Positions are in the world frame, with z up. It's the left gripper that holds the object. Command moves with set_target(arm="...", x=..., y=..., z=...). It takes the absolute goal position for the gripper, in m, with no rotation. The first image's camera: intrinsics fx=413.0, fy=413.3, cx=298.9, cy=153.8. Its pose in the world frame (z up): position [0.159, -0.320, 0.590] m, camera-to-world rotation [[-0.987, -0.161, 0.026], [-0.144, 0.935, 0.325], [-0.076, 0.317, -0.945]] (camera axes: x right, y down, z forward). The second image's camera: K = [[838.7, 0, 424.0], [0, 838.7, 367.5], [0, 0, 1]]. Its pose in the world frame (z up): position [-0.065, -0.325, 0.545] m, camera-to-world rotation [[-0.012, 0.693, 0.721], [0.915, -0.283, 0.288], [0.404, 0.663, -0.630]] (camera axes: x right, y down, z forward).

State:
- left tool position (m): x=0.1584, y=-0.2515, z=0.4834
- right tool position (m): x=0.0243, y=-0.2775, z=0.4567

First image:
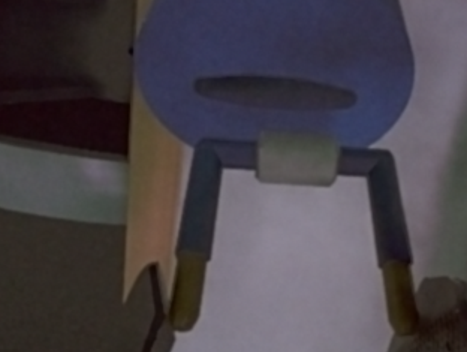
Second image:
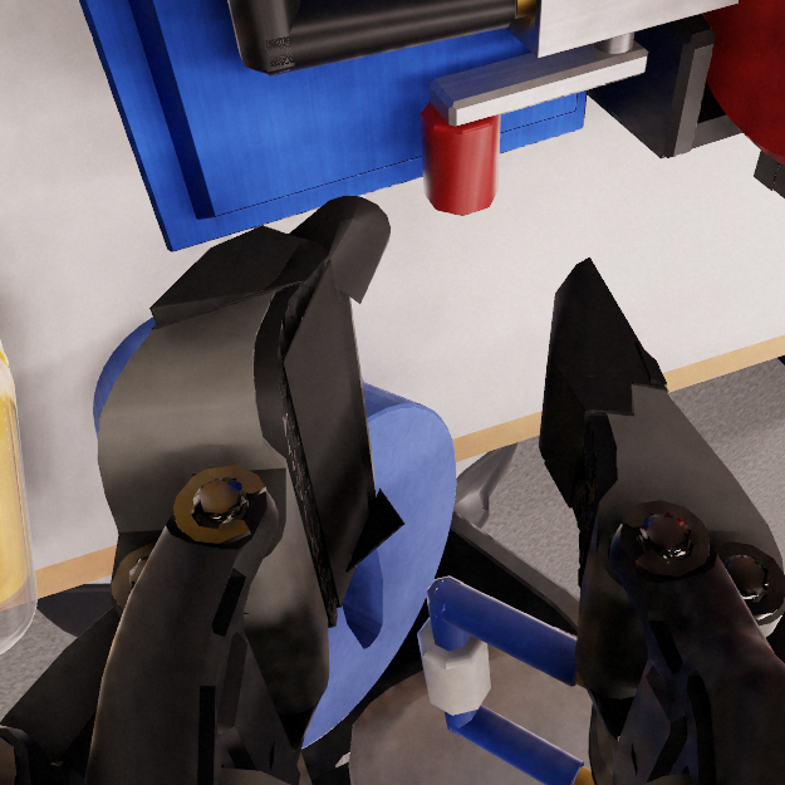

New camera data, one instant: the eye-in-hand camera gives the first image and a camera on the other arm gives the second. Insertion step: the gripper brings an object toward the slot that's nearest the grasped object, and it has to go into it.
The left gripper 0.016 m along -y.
set_target(arm="left", x=0.1584, y=-0.2675, z=0.4834)
